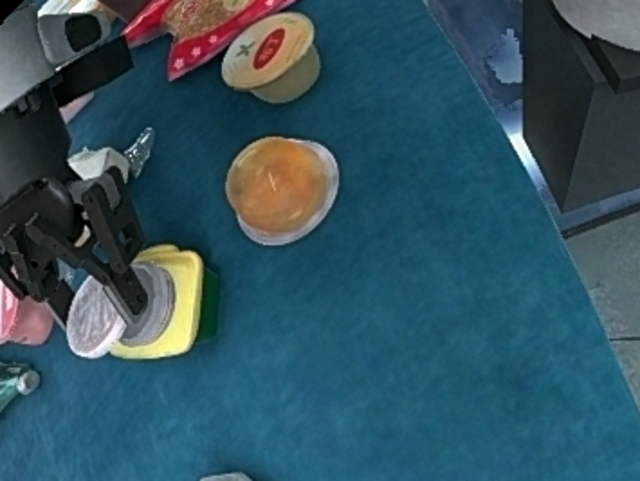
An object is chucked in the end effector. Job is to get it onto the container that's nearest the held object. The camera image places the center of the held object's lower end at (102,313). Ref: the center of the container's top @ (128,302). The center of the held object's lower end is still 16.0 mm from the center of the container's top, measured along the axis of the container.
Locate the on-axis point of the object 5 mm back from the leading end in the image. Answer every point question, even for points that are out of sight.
(98,311)
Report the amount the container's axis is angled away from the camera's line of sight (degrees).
46
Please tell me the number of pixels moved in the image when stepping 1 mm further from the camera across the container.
0.9
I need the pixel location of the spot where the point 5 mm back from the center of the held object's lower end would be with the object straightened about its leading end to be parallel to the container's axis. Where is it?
(97,313)
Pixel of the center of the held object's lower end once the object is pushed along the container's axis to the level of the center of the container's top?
(117,314)
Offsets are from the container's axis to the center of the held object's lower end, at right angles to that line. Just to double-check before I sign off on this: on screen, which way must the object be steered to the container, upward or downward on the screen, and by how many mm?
Upward, 9.0 mm
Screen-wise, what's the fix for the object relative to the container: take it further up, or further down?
Take it further up on the screen.
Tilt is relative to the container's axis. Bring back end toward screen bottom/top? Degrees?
Toward screen bottom, 12°
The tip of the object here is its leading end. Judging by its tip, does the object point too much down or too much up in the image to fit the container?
down
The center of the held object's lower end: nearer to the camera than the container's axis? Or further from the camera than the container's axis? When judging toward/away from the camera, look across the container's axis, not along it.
Further
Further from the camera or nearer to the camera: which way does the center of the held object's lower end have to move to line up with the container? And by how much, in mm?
9.6 mm nearer
